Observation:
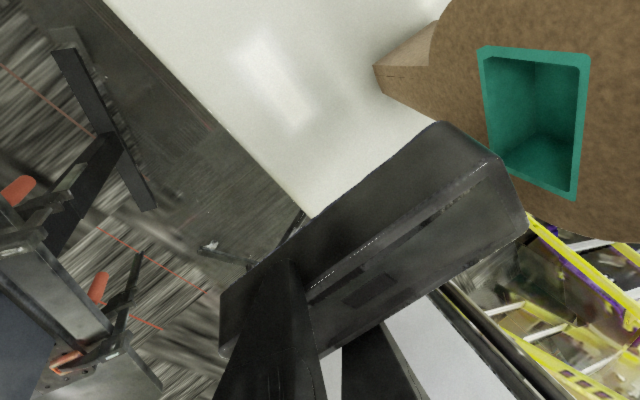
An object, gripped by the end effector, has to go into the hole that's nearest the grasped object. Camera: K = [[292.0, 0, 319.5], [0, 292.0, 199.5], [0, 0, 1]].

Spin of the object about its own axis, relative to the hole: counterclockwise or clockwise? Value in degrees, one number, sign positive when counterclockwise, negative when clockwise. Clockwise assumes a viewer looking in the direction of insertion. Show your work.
Across its leading end, its midline runs from [464, 151] to [521, 196]
Matched to the hole, that would run from [464, 152] to [520, 195]
So it's rolled about 0°
Answer: 0

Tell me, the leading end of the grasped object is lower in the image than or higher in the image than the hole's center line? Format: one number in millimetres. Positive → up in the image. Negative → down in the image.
-5.0

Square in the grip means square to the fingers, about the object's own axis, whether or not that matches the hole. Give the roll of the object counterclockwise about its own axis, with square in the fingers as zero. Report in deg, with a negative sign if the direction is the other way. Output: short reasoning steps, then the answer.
Across its leading end, its midline runs from [464, 151] to [521, 196]
Square in the fingers, that would run from [462, 148] to [522, 199]
So it's rolled about 9° counterclockwise
Answer: +9

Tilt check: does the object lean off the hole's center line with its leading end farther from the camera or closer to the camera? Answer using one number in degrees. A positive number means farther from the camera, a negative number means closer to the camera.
-16

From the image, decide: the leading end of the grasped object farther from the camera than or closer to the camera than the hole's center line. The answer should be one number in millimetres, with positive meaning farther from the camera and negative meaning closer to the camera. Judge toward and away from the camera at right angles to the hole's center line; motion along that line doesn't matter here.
+7.0

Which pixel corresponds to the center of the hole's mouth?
[526, 126]

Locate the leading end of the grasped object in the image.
[489, 171]

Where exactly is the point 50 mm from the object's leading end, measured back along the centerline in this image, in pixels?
[380, 248]

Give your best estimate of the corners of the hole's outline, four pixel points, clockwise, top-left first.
[482, 55], [581, 66], [569, 194], [495, 161]

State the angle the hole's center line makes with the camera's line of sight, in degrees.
54 degrees

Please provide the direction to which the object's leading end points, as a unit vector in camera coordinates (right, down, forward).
[0.75, -0.61, -0.26]

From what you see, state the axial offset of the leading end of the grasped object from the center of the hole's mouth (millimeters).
16.7 mm

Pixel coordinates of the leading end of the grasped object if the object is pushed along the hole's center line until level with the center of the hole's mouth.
[526, 144]
